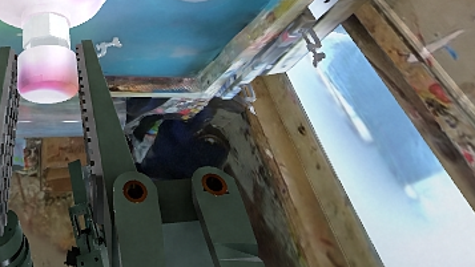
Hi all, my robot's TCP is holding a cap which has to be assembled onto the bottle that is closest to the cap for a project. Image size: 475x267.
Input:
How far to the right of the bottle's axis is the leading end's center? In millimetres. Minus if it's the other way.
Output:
0.3

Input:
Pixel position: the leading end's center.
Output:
[47, 59]

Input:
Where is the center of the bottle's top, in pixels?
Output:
[46, 47]

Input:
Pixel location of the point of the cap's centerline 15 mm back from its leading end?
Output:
[48, 90]

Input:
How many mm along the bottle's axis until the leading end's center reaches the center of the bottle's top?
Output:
5.4 mm

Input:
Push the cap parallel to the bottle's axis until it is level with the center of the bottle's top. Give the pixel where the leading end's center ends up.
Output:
[47, 49]

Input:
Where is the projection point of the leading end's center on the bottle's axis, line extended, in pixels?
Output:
[46, 58]

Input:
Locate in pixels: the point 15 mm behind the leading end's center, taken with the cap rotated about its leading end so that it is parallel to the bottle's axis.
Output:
[48, 90]

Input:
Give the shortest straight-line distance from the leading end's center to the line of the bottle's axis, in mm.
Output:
1.7 mm
